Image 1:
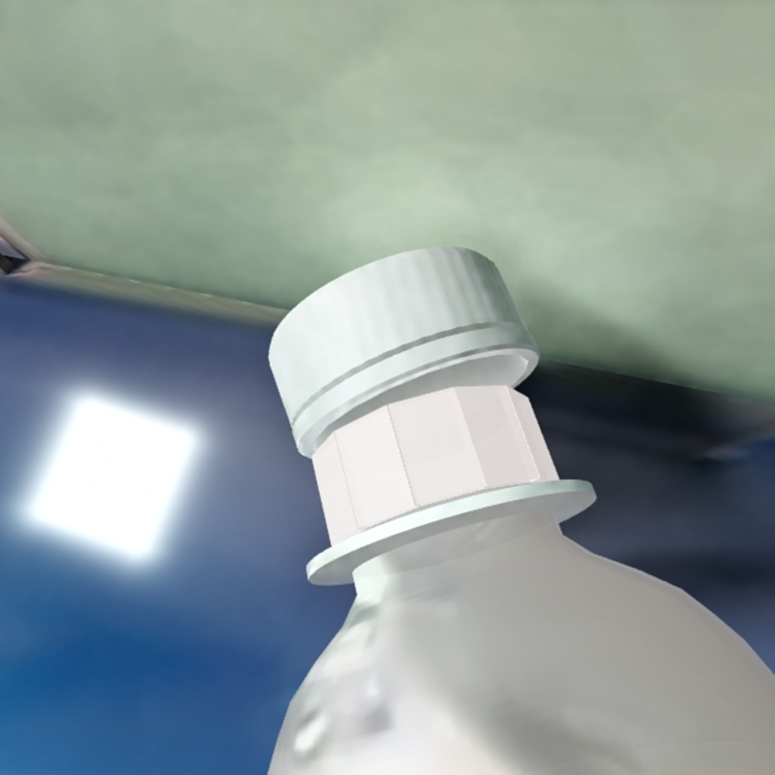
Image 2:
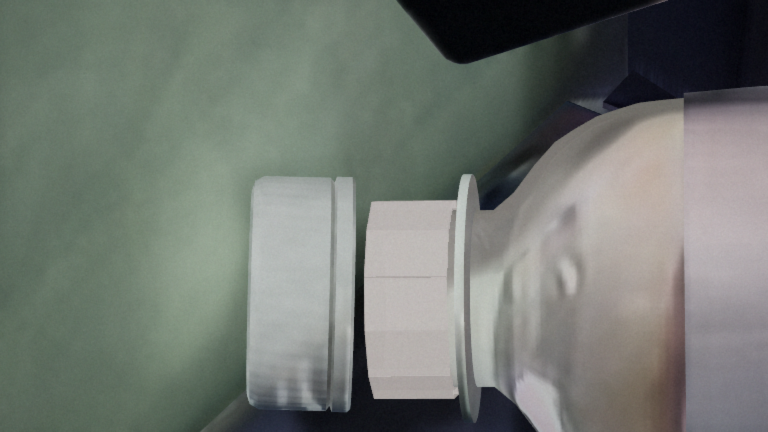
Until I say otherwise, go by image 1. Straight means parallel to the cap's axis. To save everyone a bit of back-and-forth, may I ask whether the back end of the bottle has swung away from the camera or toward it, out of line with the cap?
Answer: Toward

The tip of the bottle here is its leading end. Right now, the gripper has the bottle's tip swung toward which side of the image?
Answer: Right

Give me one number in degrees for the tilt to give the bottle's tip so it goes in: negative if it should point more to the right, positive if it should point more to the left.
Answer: +5°

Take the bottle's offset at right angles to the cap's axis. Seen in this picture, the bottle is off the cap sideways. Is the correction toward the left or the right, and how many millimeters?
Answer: Toward the right, 1.7 mm
